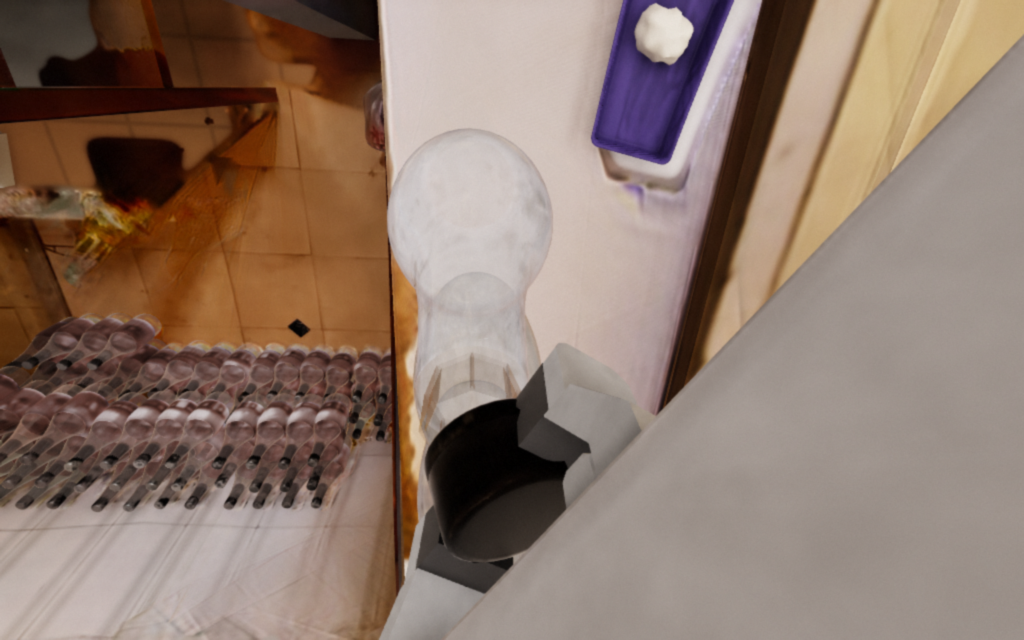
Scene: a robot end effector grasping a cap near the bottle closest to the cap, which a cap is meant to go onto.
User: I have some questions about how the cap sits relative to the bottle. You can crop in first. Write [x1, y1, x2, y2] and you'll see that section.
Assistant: [370, 310, 660, 600]
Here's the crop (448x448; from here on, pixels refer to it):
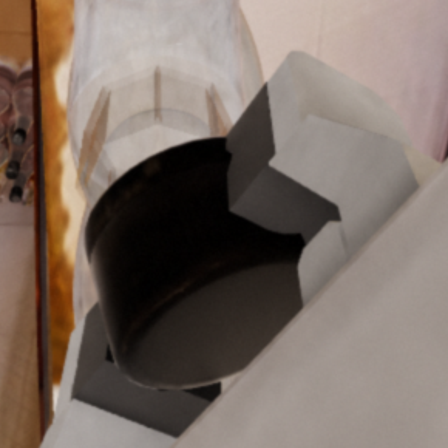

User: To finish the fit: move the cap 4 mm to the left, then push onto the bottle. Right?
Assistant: No. Tilt the cap's back end 16.0° to the left and 11.6° toward the viewer, pivoting on its leading end. Then make that move, and push it straight on.

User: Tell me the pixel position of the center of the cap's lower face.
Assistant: (189, 211)

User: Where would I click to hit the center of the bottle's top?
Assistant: (160, 184)

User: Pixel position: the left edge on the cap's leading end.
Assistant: (83, 243)

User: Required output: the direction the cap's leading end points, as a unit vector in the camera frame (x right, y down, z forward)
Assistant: [-0.35, -0.59, 0.73]

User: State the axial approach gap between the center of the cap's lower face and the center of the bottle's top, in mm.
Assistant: 7 mm

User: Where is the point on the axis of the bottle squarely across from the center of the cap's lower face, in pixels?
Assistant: (160, 215)

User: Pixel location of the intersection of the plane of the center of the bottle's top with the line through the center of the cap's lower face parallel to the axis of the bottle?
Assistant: (187, 180)
